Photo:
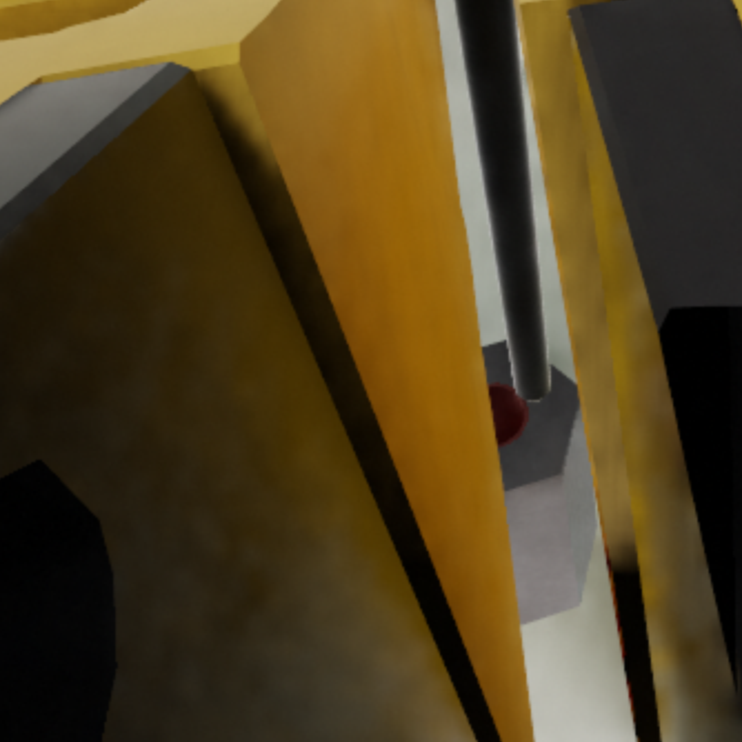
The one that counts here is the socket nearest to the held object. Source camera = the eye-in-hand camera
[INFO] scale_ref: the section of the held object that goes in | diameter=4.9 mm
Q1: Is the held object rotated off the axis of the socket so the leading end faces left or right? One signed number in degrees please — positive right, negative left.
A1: -1
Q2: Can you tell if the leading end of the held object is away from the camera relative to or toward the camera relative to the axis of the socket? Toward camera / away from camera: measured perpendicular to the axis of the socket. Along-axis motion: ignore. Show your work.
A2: Leading end at (533, 391), socket at (492, 415)
Gap along the axis ≈ 16.5 mm
Pushed straight in, it lands at (544, 459)
Its miss has a component of 54.2 px toward the camera
Scale that way ≈ 6.77 px/mm
Offset = 54.2 / 6.77 = 8.0 mm
So: toward
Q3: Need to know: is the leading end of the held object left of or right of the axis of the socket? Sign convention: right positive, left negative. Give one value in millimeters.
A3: 5.7
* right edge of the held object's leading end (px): (551, 388)
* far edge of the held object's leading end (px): (530, 377)
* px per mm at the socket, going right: 7.3
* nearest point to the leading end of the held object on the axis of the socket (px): (477, 346)
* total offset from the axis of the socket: 9.8 mm
